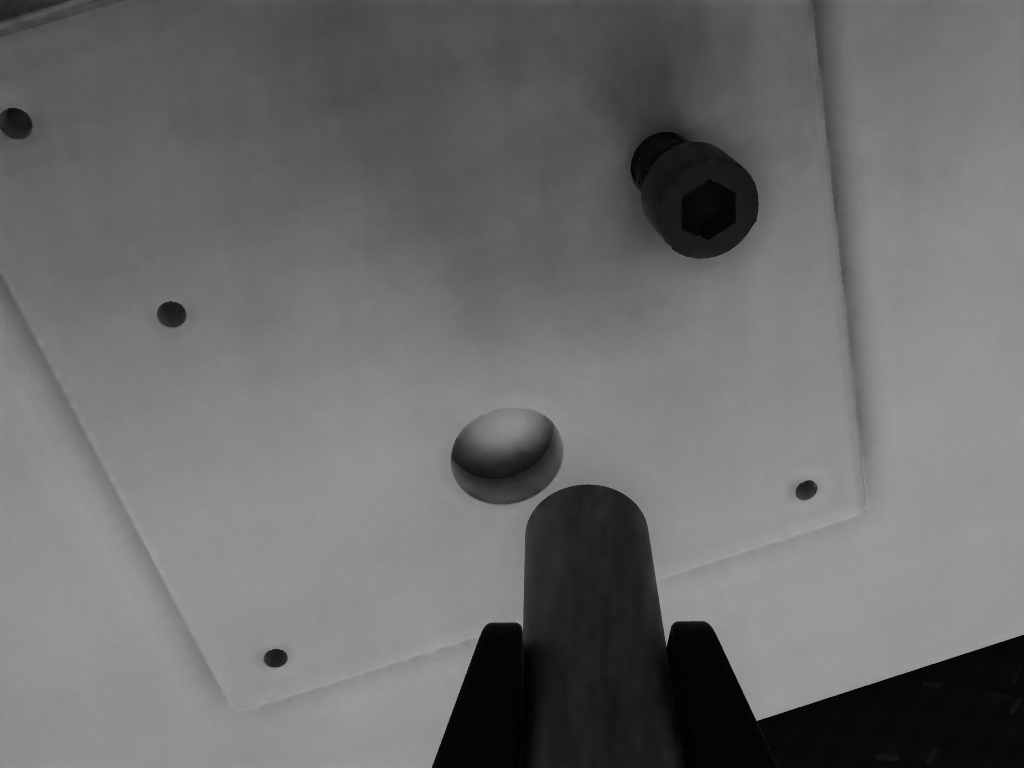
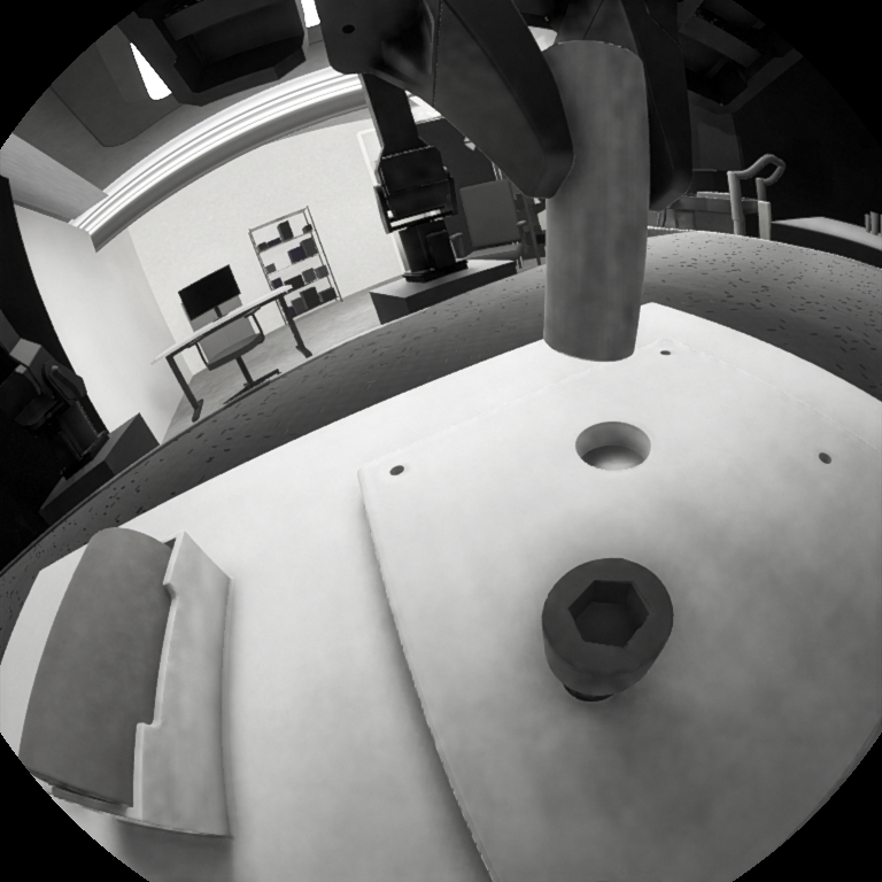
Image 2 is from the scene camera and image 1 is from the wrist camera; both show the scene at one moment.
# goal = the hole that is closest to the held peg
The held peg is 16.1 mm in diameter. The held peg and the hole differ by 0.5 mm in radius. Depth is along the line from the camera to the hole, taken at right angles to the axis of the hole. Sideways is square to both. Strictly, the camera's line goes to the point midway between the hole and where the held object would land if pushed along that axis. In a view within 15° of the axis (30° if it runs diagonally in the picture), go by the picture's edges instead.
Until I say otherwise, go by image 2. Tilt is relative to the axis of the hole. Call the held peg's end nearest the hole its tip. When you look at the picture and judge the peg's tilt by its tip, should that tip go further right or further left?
The tip should go further right.

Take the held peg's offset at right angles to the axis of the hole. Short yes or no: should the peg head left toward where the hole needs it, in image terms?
No

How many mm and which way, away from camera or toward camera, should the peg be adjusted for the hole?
5.3 mm away from the camera.
